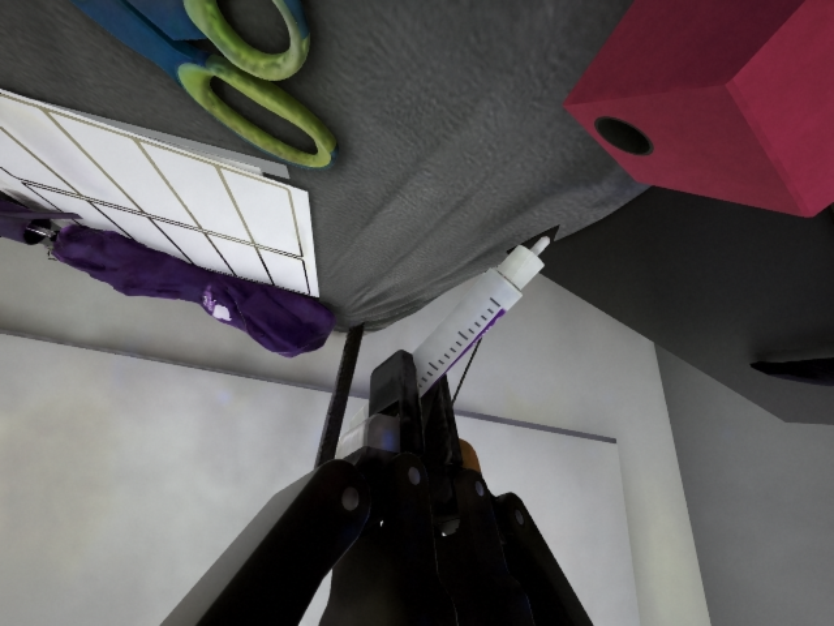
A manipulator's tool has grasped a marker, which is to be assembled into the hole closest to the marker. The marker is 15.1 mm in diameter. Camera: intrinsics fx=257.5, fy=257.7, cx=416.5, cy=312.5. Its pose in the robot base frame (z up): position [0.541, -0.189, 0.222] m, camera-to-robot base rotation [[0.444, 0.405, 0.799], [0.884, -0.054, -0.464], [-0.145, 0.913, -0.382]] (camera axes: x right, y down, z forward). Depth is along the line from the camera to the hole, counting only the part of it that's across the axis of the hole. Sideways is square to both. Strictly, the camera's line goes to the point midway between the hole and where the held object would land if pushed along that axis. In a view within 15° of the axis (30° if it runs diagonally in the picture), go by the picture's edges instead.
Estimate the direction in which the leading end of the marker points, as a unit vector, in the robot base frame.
[-0.21, 0.72, -0.66]
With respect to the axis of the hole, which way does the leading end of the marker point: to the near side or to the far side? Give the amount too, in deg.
Far side, 14 degrees
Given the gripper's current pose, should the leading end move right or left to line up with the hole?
Left
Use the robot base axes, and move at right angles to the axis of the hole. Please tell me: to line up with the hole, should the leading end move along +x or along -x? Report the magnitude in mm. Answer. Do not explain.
-x, 1.0 mm
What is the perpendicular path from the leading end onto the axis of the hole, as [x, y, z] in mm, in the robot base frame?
[-1.0, -1.9, -1.6]
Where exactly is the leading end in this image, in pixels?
(548, 237)
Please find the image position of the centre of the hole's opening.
(622, 136)
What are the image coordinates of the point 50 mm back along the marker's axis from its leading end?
(449, 340)
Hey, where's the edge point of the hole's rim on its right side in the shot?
(647, 151)
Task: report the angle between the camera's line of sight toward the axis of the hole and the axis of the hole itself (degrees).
72 degrees
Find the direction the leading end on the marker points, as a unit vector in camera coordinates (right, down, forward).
[0.64, -0.73, -0.25]
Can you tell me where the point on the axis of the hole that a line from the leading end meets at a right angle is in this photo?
(541, 233)
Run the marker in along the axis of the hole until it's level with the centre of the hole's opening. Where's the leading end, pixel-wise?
(631, 141)
